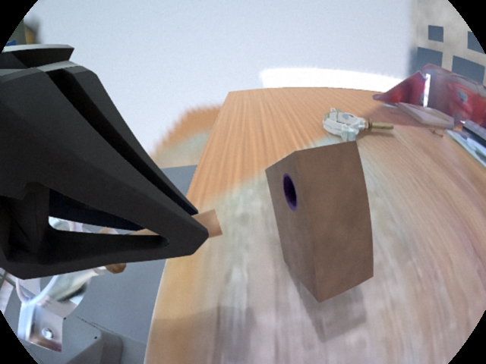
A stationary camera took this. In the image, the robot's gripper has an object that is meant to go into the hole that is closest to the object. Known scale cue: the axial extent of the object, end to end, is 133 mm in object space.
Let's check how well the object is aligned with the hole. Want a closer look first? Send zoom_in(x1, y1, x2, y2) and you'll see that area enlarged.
zoom_in(170, 150, 340, 320)
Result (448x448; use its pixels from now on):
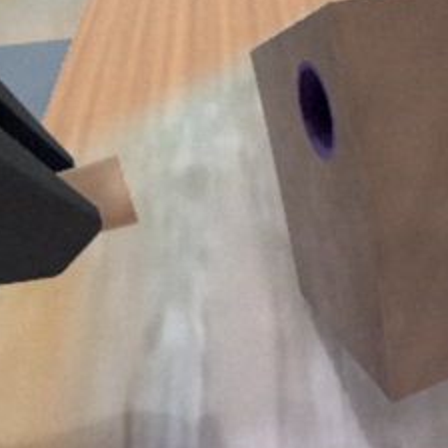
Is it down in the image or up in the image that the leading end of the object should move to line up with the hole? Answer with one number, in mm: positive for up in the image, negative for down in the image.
5.2
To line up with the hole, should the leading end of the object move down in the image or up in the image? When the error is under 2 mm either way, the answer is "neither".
up
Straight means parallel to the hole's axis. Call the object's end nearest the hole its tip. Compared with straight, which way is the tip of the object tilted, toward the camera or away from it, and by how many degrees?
Away from the camera, 4.3°
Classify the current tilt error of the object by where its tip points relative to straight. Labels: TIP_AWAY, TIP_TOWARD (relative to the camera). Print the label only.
TIP_AWAY
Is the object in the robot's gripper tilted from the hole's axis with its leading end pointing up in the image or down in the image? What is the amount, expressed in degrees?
up, 5.1°
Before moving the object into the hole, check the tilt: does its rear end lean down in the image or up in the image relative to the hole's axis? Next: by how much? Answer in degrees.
down, 5.1°
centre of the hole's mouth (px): (314, 111)
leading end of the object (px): (128, 188)
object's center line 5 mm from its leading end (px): (98, 197)
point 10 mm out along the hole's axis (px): (256, 125)
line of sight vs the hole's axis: 72.1°
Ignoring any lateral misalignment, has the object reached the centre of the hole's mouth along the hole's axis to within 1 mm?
no
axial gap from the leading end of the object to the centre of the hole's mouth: 31.8 mm
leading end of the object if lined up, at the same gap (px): (120, 156)
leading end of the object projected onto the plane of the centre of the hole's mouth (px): (319, 142)
